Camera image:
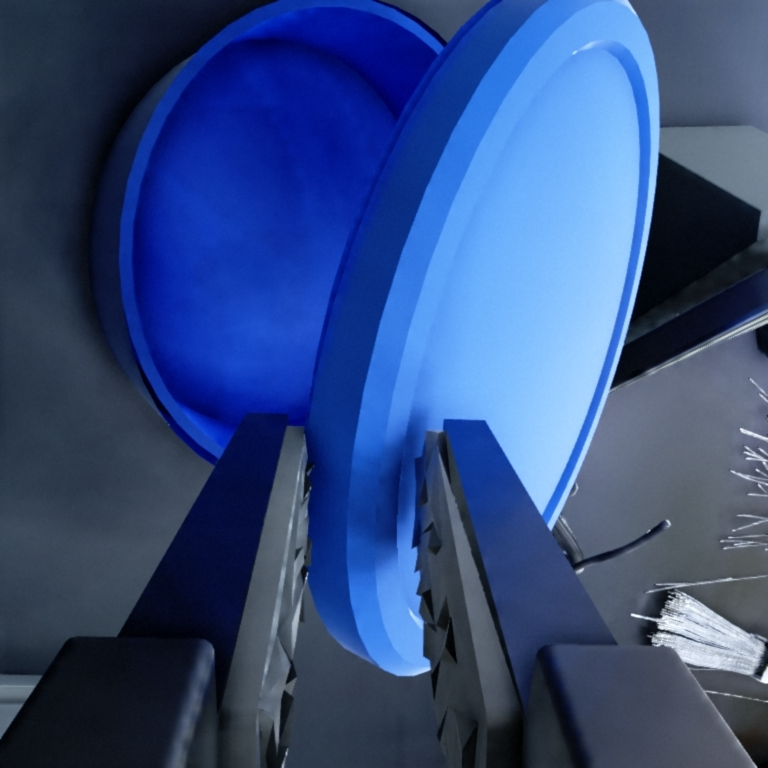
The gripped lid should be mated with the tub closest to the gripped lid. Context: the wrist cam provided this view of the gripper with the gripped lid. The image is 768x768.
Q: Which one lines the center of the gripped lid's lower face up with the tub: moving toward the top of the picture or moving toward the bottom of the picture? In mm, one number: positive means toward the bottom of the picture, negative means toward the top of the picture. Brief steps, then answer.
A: Leading end at (498, 340), tub at (352, 259)
Gap along the axis ≈ 39.3 mm
Pushed straight on, it lands at (341, 298)
Its miss has a component of 40.2 px toward the bottom of the picture
Scale that way ≈ 5.24 px/mm
Offset = 40.2 / 5.24 = 7.7 mm
Final answer: -7.7

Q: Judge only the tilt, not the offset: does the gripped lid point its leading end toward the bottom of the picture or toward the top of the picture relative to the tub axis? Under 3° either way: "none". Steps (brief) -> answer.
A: Leading end at (498, 340)
10 mm back along its center line: (560, 357)
If it were straight, that would be at (551, 354)
The difference has a component of 1.4 px toward the bottom of the picture
At about 6.91 px/mm, that's 1.4 / 6.91 = 0.2 mm
Its tail end leans asin(0.2 / 10) = 1° that way, so its leading end points toward the top of the picture
Final answer: none

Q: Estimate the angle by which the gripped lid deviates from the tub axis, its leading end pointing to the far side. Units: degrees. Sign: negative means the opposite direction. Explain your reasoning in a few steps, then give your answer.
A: If it were straight, the gripped lid would be seen about 52° from end-on
It's seen about 69° from end-on
Its tail end leans 69 - 52 = 17° to the far side, so its leading end points to the near side
Final answer: -17
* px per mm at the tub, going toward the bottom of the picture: 5.3
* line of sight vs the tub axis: 39°
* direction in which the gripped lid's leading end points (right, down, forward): [-0.83, -0.28, 0.47]
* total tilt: 17°
